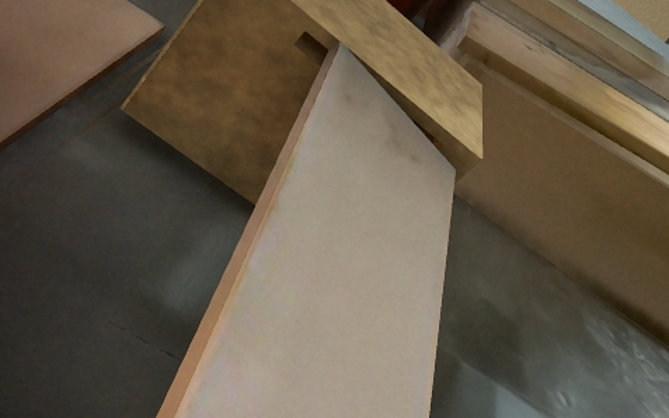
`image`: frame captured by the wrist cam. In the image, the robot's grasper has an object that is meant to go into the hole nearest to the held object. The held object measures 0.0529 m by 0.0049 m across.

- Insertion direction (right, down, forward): [0.08, -0.51, 0.85]
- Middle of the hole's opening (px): [371, 96]

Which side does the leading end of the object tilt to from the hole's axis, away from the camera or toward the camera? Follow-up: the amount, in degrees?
Toward, 3.2°
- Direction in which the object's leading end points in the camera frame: [0.10, -0.56, 0.82]
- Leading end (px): [395, 112]
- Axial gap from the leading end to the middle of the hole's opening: 2.5 mm

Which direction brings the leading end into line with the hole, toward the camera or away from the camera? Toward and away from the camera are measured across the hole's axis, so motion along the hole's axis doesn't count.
Toward
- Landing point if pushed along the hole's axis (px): [396, 108]
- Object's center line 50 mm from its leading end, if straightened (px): [373, 207]

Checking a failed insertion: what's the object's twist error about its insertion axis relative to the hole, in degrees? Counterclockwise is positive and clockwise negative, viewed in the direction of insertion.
-9.4°

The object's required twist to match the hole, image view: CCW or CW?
CCW
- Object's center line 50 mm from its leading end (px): [369, 216]
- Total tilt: 3.2°
